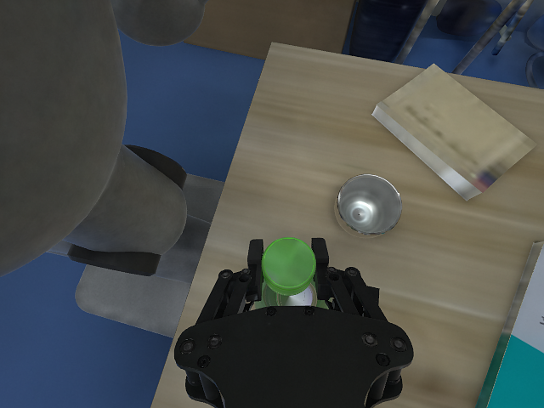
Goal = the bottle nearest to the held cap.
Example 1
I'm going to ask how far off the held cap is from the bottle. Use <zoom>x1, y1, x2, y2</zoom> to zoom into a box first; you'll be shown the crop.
<zoom>230, 190, 370, 330</zoom>
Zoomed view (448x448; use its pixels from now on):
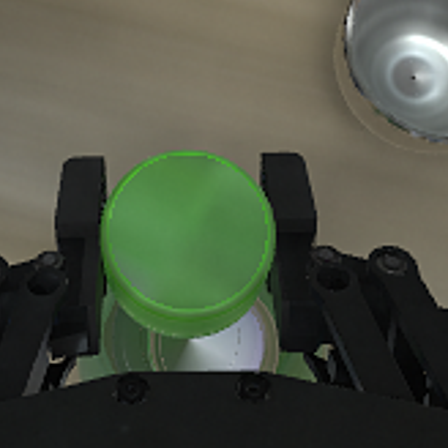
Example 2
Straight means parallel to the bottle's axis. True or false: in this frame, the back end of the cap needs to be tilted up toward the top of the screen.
False
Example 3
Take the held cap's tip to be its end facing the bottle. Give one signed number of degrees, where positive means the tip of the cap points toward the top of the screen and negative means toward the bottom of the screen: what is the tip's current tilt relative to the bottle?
-9
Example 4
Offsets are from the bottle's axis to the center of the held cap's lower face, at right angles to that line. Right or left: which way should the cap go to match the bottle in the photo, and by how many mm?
Right, 6.0 mm
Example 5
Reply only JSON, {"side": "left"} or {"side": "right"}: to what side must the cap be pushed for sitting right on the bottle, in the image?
{"side": "right"}
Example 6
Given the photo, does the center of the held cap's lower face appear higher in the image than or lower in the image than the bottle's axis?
higher
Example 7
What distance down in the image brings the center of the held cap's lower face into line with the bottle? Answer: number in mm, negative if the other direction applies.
+15.9
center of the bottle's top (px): [215, 344]
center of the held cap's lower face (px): [185, 254]
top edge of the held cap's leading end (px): [184, 175]
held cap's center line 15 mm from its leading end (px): [185, 232]
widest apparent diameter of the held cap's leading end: 165 px
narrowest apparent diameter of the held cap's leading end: 162 px
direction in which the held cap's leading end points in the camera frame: [0.05, 0.45, 0.89]
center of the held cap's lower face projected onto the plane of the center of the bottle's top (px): [184, 261]
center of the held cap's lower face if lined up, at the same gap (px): [220, 345]
